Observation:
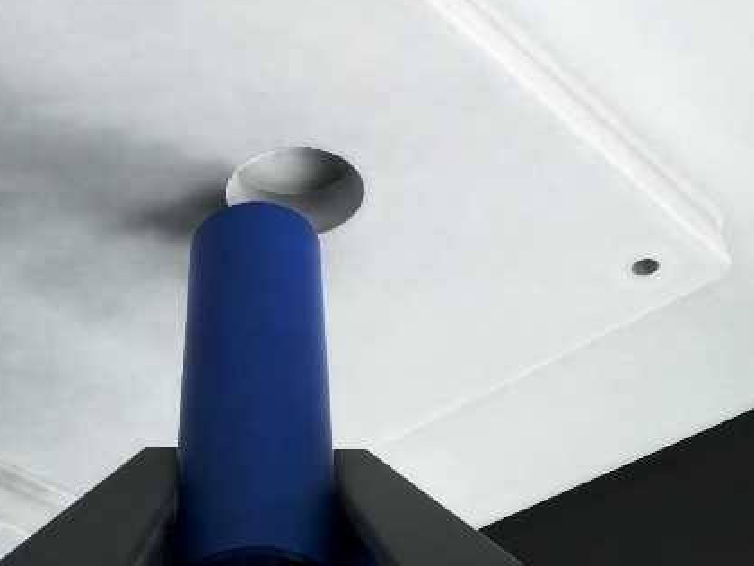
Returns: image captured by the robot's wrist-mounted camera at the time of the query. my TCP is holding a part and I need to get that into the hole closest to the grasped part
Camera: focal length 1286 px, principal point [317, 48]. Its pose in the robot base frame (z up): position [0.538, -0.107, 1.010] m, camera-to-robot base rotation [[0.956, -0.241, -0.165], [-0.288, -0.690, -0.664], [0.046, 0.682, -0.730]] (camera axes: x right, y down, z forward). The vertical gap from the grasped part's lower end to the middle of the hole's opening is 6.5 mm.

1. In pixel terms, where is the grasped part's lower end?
[255, 249]
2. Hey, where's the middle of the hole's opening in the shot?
[295, 194]
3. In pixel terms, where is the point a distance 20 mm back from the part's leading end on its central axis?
[255, 370]
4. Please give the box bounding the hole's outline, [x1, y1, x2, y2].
[227, 148, 363, 237]
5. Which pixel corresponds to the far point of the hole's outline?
[295, 238]
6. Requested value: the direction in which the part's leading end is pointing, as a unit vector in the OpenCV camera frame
[-0.04, -0.53, 0.84]
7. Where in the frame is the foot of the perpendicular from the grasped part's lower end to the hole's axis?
[297, 235]
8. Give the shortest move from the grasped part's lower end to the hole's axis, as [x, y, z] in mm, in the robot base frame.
[5.7, 1.0, 0.0]
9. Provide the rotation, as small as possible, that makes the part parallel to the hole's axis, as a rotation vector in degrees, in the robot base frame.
[10, -3, 0]
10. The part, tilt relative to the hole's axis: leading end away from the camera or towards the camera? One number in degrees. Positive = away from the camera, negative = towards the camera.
11
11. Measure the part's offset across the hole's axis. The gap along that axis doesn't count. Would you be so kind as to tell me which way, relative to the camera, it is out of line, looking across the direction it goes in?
Away from the camera
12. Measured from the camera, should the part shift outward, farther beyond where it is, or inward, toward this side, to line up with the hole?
Inward
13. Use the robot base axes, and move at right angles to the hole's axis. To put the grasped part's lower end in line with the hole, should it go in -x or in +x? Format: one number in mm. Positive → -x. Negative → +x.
-5.7
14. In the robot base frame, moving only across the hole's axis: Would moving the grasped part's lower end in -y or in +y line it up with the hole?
+y
